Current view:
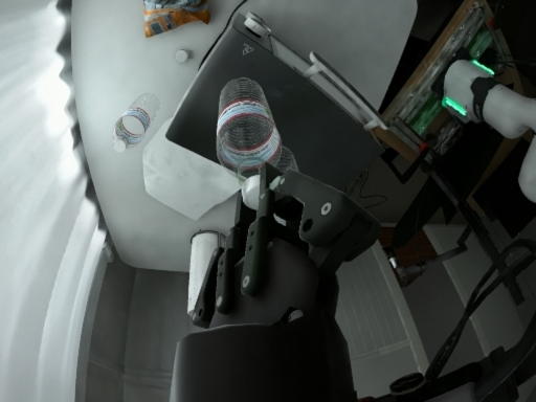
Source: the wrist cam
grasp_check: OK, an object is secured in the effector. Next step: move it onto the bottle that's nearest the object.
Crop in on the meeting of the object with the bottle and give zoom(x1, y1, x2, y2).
zoom(210, 110, 320, 220)
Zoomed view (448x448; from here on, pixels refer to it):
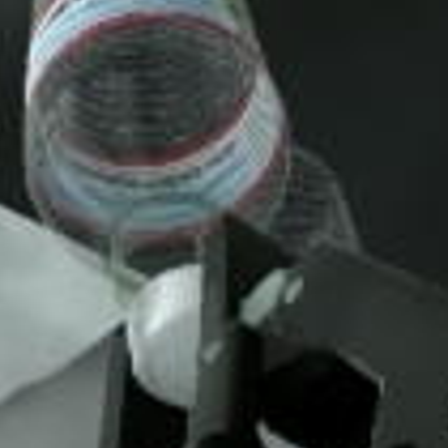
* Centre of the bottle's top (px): (170, 250)
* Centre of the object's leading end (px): (198, 320)
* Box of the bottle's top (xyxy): [101, 193, 238, 303]
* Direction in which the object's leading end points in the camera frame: [-0.16, -0.70, 0.69]
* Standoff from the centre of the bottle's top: 20.5 mm
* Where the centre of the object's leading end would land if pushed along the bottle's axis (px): (188, 254)

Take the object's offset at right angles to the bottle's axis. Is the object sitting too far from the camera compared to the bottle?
Yes

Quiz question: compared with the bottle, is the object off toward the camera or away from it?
Away from it

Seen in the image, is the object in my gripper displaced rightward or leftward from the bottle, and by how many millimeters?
Rightward, 3.5 mm

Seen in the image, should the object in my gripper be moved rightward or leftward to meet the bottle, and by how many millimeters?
Leftward, 3.5 mm

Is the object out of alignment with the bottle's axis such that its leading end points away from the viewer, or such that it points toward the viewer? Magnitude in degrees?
Toward, 1°
